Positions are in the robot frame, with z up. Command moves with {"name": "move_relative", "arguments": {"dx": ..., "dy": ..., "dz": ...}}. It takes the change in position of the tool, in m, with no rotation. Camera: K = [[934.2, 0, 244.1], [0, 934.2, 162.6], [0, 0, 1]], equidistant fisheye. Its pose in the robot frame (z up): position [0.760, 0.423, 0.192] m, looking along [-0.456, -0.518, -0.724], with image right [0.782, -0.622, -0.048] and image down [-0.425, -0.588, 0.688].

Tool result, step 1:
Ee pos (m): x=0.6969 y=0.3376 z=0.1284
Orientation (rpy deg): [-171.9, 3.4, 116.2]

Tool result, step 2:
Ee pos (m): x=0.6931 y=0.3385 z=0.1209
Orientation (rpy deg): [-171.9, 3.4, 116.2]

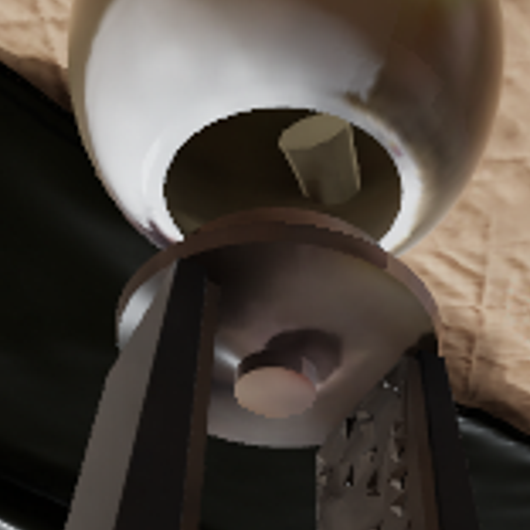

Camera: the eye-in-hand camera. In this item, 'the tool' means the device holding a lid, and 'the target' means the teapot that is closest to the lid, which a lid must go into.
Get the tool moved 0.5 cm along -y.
{"name": "move_relative", "arguments": {"dx": 0.0000, "dy": -0.0050, "dz": 0.0000}}

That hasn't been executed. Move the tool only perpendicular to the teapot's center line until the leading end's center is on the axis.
{"name": "move_relative", "arguments": {"dx": -0.0018, "dy": -0.0020, "dz": 0.0000}}
